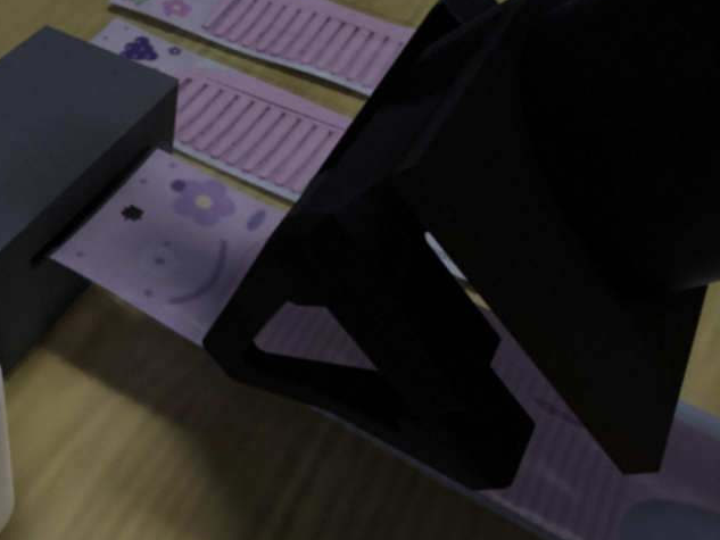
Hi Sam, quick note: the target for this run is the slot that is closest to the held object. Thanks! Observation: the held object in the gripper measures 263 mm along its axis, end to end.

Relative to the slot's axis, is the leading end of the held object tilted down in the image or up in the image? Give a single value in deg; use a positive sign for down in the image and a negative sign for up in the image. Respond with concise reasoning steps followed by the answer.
Leading end at [104, 196]
50 mm back along its center line: [247, 267]
If it were straight, that would be at [247, 265]
The difference has a component of 1.5 px down in the image
At about 3.45 px/mm, that's 1.5 / 3.45 = 0.4 mm
Its tail end leans asin(0.4 / 50) = 0° that way
Final answer: 0
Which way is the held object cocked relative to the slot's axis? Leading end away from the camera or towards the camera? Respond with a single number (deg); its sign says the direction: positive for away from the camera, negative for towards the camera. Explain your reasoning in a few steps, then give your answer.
If it were straight, the held object would be seen about 66° from end-on
It's seen about 67° from end-on
Its tail end leans 67 - 66 = 1° away from the camera, so its leading end points towards the camera
Final answer: -1
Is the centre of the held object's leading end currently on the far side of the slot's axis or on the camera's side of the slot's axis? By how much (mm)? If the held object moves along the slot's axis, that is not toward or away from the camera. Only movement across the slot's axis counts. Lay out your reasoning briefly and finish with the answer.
Leading end at [104, 196], slot at [94, 203]
Gap along the axis ≈ 3.7 mm
Pushed straight in, it lands at [94, 191]
Its miss has a component of 4.6 px towards the camera
Scale that way ≈ 1.32 px/mm
Offset = 4.6 / 1.32 = 3.5 mm
Final answer: 3.5 mm to the camera's side
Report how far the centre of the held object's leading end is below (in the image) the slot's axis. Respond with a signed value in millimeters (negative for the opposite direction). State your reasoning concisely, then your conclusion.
Leading end at [104, 196], slot at [94, 203]
Gap along the axis ≈ 3.7 mm
Pushed straight in, it lands at [94, 191]
Its miss has a component of 10.4 px up in the image
Scale that way ≈ 3.19 px/mm
Offset = 10.4 / 3.19 = 3.3 mm
Final answer: -3.3
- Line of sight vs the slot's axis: 66°
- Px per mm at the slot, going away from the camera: 1.3
